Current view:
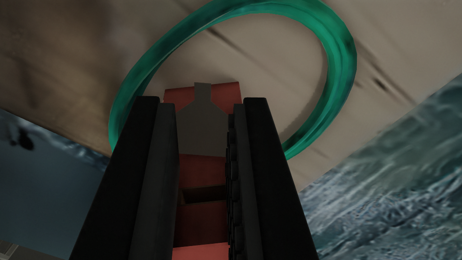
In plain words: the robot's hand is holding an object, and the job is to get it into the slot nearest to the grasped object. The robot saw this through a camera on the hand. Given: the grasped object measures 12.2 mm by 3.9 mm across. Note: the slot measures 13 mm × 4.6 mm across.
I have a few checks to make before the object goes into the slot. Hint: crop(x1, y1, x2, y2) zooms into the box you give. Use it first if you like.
crop(140, 60, 340, 260)
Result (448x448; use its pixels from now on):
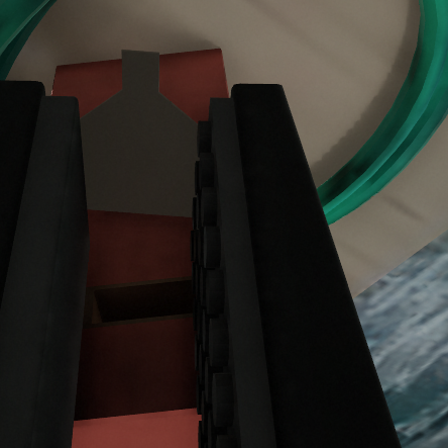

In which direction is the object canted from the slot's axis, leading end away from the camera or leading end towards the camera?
Away

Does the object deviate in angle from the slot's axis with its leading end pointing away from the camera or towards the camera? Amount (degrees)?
2° away

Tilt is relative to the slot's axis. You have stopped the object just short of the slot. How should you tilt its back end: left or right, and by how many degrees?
Left, 8°

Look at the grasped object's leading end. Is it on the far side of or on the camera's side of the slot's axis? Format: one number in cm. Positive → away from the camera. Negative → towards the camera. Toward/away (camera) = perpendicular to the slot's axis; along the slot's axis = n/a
0.0

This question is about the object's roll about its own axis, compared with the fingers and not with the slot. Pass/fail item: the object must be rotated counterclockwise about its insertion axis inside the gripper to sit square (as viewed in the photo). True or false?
True

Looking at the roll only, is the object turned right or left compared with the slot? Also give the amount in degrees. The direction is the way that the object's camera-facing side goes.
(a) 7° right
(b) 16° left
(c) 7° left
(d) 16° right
c

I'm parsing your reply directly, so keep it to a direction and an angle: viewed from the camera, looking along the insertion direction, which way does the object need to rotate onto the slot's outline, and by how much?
counterclockwise 7°

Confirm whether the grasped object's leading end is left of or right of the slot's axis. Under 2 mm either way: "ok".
ok
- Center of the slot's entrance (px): (151, 300)
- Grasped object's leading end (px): (139, 225)
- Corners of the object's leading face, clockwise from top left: (81, 206), (201, 216), (199, 244), (74, 234)
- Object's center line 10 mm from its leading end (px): (138, 147)
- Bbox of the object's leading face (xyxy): [74, 206, 201, 244]
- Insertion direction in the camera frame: [0.08, 0.77, 0.64]
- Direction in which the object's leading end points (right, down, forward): [-0.05, 0.76, 0.64]
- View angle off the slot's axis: 40°
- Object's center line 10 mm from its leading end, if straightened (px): (123, 147)
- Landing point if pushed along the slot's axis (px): (153, 299)
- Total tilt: 8°
